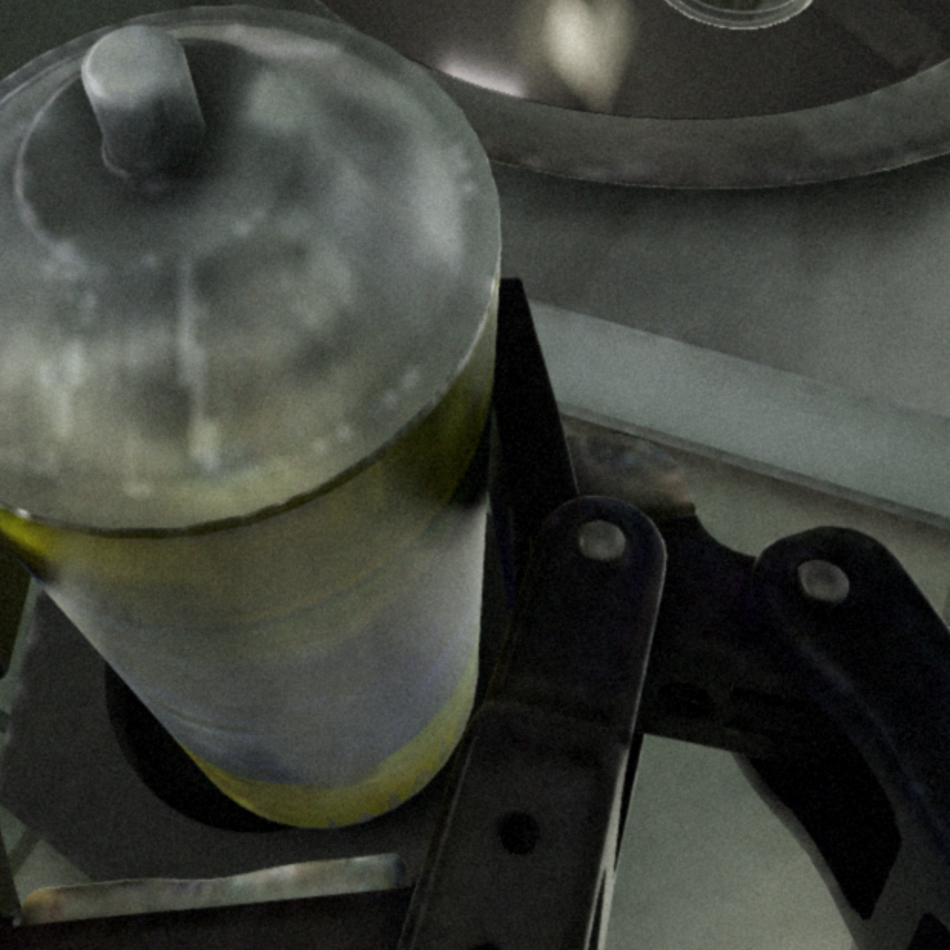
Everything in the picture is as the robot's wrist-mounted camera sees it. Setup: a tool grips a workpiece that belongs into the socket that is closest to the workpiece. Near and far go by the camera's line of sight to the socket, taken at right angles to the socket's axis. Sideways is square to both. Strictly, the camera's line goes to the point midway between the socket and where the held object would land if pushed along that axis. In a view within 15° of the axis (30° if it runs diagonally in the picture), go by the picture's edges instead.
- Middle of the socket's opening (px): (266, 652)
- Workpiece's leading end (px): (326, 660)
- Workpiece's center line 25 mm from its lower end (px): (313, 620)
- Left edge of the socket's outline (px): (108, 714)
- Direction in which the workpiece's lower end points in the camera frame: [0.04, 0.59, 0.81]
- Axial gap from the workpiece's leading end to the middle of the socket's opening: 3.3 mm
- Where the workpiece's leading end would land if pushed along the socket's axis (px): (327, 665)
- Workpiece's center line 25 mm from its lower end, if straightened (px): (316, 619)
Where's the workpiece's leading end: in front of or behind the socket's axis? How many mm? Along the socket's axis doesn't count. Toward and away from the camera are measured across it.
6.5 mm in front
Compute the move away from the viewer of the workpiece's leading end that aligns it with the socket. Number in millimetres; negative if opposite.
+6.5
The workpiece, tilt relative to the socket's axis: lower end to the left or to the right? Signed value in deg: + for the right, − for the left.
+1
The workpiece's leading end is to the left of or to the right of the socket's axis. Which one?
Right
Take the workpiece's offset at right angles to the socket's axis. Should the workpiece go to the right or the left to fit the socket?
It should go to the left.
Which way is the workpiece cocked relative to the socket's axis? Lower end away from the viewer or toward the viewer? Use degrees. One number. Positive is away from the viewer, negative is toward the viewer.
0
